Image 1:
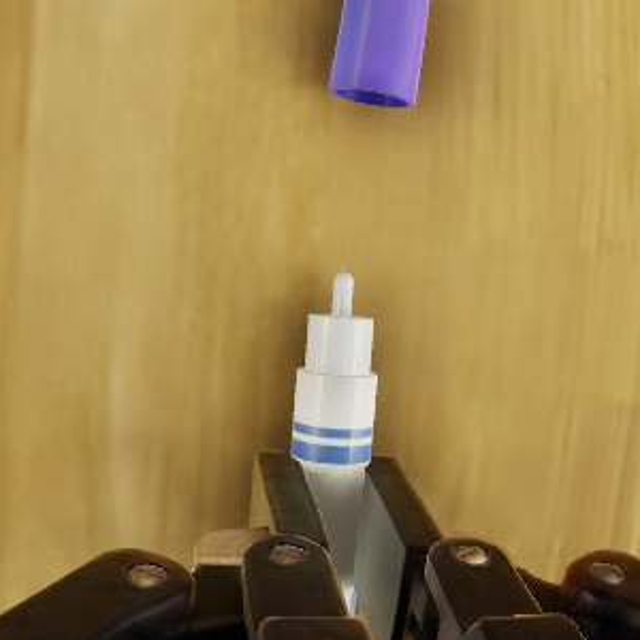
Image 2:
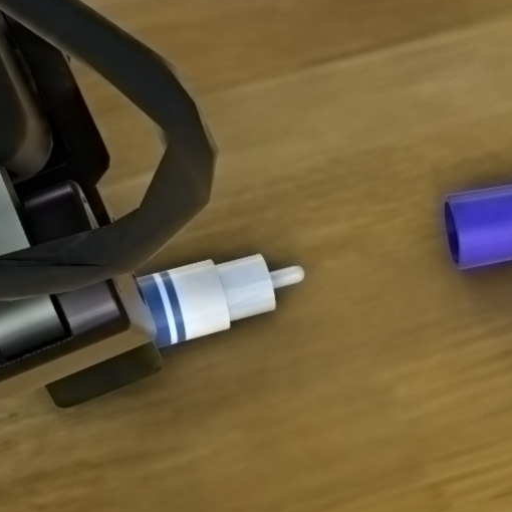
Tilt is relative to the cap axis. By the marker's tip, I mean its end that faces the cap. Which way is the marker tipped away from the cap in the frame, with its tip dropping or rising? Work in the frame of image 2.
rising
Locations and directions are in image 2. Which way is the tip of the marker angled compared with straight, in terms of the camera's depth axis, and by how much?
Away from the camera, 6°
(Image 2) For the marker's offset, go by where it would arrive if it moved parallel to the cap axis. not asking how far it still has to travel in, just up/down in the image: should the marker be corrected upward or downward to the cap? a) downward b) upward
b
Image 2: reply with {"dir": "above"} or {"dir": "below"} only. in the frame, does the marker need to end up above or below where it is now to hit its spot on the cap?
{"dir": "above"}
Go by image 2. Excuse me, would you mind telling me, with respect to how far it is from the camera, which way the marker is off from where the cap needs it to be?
Too far from the camera
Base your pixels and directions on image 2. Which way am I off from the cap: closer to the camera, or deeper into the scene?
Deeper into the scene.
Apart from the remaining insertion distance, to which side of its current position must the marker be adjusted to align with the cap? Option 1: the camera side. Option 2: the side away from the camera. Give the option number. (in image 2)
1
